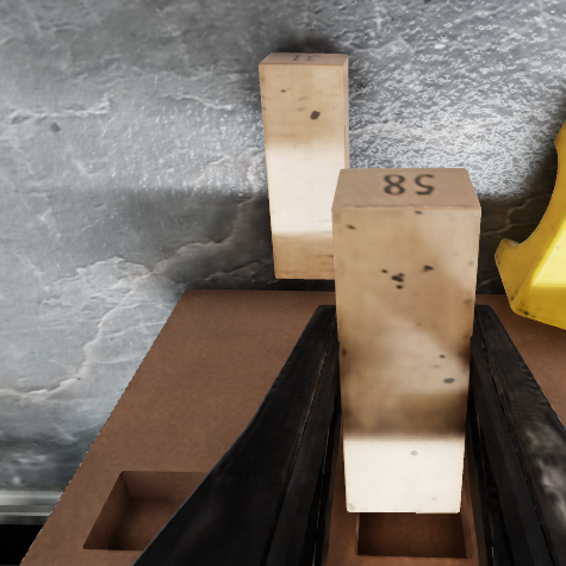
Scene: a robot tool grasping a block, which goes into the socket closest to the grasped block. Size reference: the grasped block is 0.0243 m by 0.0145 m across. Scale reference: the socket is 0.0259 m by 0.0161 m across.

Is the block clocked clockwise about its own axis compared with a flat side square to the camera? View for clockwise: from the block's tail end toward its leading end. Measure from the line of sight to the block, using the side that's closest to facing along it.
No
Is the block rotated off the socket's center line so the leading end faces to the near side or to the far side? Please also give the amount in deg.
0 degrees
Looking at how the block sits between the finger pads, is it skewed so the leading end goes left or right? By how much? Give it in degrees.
0 degrees
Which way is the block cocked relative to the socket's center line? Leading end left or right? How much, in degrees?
Right, 1 degree
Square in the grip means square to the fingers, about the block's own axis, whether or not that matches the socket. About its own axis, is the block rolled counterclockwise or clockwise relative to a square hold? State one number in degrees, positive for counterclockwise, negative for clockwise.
1
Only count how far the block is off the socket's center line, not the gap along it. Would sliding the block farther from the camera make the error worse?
Yes
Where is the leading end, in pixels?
(402, 477)
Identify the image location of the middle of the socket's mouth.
(412, 514)
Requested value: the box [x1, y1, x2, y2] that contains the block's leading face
[346, 445, 460, 514]
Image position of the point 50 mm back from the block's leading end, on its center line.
(403, 301)
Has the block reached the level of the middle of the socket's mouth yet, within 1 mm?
No
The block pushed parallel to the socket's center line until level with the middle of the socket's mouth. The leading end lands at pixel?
(401, 505)
